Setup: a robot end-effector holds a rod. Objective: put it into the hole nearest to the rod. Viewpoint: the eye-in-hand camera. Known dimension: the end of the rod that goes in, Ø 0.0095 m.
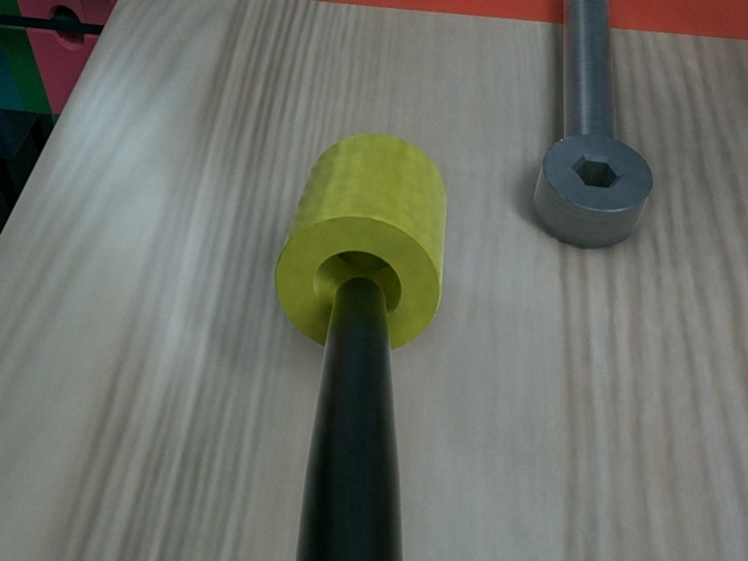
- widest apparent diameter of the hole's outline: 89 px
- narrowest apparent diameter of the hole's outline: 73 px

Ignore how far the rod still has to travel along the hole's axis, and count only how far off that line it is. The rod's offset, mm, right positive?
0.6 mm
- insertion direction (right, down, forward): [0.10, -0.54, 0.84]
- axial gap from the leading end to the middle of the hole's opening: 0.4 mm
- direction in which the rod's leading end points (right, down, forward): [0.01, -0.48, 0.88]
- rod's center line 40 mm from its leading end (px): (353, 456)
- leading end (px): (360, 293)
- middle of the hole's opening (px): (357, 288)

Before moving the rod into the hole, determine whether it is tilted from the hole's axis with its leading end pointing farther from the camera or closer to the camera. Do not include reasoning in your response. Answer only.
farther

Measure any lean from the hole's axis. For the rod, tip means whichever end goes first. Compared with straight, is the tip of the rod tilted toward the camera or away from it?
The tip is tilted 5° away from the camera.
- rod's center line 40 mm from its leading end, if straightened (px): (324, 472)
